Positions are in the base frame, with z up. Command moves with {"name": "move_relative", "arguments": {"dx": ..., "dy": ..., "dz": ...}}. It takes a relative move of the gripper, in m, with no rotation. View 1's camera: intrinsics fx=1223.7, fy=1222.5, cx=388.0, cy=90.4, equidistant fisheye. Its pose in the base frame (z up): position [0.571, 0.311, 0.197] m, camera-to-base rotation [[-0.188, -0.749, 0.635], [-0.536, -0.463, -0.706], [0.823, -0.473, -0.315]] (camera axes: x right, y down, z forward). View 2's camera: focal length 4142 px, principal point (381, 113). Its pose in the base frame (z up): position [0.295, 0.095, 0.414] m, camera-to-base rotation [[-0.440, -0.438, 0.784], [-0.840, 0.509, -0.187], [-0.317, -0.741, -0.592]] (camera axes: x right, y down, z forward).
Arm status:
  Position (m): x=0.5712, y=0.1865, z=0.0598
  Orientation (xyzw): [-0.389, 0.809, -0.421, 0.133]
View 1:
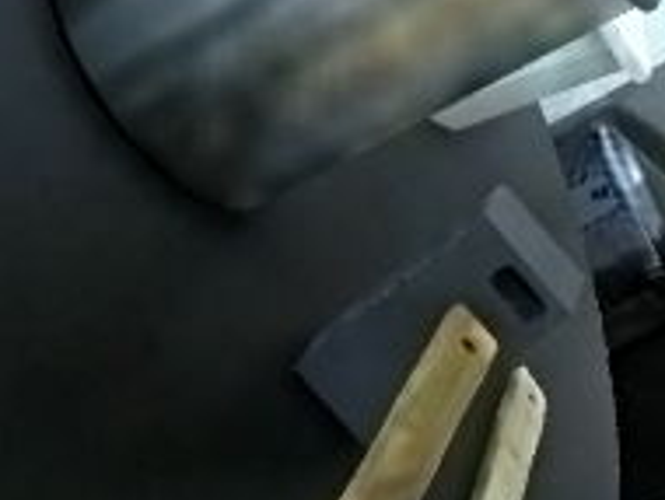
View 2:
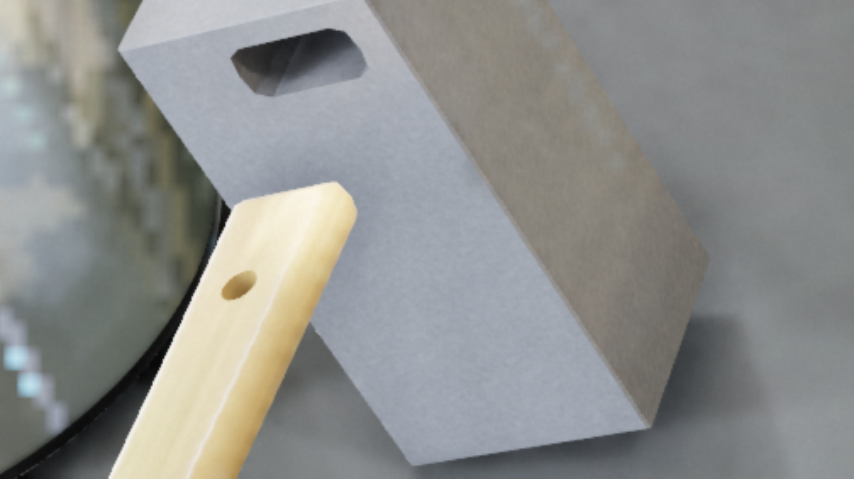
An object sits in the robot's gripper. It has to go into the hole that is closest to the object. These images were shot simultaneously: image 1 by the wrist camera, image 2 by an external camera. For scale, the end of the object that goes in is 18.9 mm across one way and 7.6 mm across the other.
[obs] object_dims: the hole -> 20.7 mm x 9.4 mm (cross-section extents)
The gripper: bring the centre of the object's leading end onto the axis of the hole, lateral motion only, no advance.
{"name": "move_relative", "arguments": {"dx": -0.0001, "dy": -0.0001, "dz": 0.0135}}
